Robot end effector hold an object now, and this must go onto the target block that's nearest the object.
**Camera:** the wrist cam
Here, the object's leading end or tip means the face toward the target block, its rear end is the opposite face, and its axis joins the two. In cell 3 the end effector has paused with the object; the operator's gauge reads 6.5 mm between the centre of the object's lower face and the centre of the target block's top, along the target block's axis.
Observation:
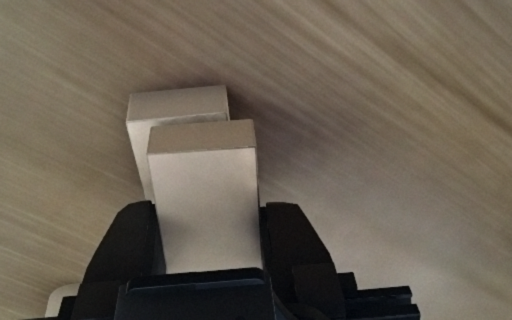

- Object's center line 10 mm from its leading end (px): (211, 224)
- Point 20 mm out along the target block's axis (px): (189, 237)
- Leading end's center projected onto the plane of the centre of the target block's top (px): (210, 190)
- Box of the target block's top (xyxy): [124, 111, 243, 254]
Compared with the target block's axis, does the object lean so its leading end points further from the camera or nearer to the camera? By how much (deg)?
Further, 8°
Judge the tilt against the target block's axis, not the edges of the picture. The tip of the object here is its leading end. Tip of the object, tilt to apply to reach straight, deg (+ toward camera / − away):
8°
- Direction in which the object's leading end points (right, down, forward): [-0.07, -0.55, 0.83]
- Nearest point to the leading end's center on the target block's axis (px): (190, 204)
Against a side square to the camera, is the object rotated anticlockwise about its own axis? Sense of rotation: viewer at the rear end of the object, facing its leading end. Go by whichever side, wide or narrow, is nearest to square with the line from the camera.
Yes
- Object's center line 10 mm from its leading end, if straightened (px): (211, 228)
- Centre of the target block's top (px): (190, 190)
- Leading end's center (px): (210, 204)
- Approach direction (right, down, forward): [-0.07, -0.66, 0.75]
